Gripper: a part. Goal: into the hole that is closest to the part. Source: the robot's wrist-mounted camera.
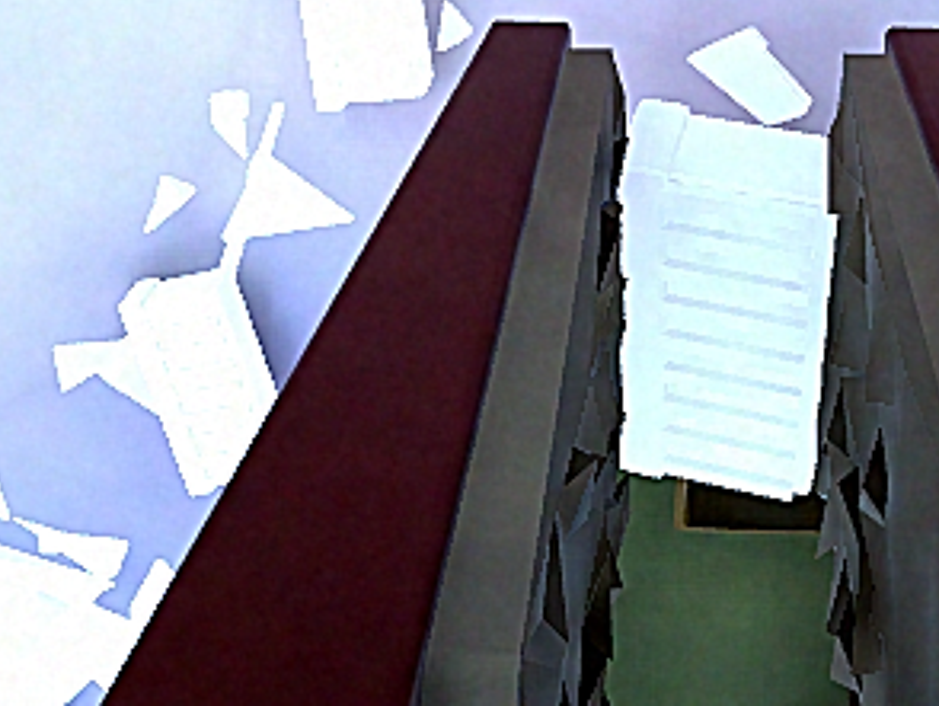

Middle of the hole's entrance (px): [775, 496]
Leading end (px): [721, 451]
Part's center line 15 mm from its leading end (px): [729, 239]
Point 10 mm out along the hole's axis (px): [775, 340]
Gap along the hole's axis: 8.6 mm
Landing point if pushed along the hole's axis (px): [723, 596]
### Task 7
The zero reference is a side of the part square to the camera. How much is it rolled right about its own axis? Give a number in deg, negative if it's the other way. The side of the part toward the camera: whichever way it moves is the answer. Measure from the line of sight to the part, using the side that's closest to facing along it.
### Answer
-10
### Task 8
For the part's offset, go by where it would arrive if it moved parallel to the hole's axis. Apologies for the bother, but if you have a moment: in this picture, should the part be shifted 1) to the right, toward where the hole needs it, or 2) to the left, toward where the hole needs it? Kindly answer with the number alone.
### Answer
1
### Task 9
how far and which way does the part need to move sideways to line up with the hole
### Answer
2.9 mm right
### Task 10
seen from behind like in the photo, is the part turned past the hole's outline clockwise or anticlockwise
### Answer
clockwise
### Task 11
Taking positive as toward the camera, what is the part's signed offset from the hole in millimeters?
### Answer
+8.5 mm
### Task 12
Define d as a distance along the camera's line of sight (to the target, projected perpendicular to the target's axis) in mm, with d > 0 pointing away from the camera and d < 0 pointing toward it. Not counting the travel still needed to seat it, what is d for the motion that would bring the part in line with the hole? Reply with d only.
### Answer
8.5
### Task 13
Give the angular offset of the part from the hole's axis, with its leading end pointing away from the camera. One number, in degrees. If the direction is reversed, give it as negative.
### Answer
19
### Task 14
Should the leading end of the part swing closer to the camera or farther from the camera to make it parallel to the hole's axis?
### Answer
Closer
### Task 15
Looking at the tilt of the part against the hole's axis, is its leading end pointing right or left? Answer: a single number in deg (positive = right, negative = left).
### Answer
-2
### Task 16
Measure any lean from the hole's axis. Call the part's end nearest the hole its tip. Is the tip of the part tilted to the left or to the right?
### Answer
The tip is tilted to the left.
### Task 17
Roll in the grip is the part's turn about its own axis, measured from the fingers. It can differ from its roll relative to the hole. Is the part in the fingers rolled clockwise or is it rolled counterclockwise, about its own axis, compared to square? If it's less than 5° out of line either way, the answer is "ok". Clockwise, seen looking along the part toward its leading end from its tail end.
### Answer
Clockwise
